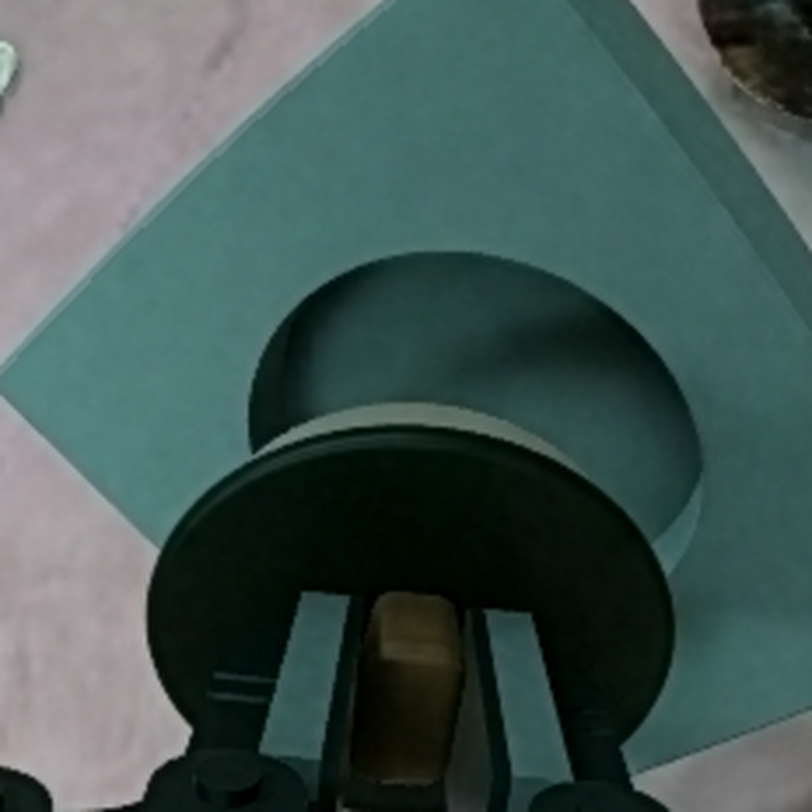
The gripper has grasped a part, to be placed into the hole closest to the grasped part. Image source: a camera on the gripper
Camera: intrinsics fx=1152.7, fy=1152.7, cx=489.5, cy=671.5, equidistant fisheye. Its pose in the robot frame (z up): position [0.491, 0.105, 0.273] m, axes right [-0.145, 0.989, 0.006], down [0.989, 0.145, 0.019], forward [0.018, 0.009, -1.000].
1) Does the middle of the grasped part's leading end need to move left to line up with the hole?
No
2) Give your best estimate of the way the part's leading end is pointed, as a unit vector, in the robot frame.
[-0.69, -0.11, -0.71]
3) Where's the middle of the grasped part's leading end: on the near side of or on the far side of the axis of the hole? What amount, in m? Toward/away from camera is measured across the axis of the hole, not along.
0.0009 m to the near side
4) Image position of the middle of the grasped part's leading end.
(412, 579)
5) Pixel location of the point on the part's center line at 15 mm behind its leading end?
(407, 667)
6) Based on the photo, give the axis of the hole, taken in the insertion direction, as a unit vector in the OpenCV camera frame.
[0.22, -0.68, 0.70]
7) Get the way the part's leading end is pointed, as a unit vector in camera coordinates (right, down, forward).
[-0.01, -0.72, 0.70]
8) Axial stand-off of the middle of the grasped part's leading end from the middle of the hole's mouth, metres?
0.0265 m
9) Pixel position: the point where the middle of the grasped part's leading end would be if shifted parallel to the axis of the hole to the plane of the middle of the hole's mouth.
(463, 460)
